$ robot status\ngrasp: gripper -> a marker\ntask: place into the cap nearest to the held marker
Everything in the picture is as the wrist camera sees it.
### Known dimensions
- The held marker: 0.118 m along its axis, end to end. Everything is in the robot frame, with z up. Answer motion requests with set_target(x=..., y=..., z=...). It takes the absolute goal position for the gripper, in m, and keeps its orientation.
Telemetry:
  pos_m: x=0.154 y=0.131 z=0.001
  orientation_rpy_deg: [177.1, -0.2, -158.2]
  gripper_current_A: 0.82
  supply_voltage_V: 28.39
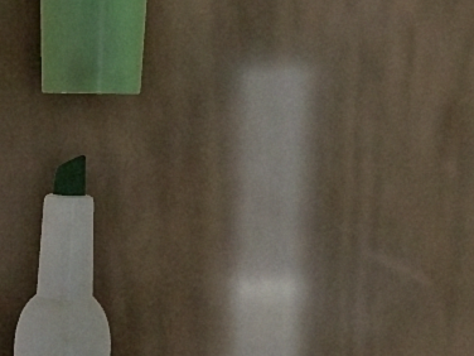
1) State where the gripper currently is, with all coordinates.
x=0.154 y=0.131 z=0.001
